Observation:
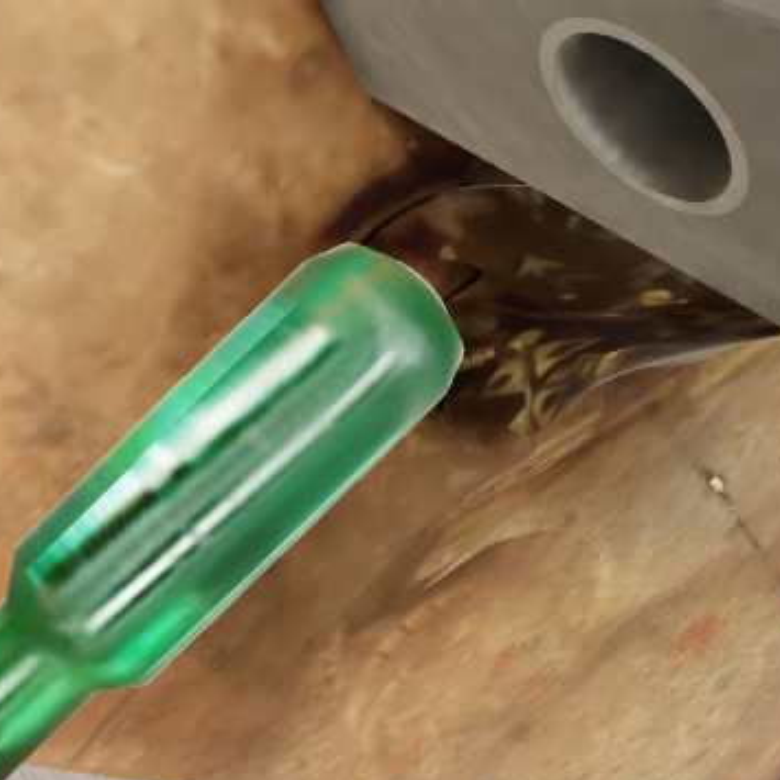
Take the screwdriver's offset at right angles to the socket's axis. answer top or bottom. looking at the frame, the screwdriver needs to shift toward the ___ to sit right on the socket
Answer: bottom

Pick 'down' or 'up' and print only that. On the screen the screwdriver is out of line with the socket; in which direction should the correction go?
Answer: down

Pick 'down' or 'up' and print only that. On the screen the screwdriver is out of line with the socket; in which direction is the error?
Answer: up

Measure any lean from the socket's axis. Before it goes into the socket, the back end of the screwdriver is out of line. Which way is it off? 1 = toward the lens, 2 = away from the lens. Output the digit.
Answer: 1
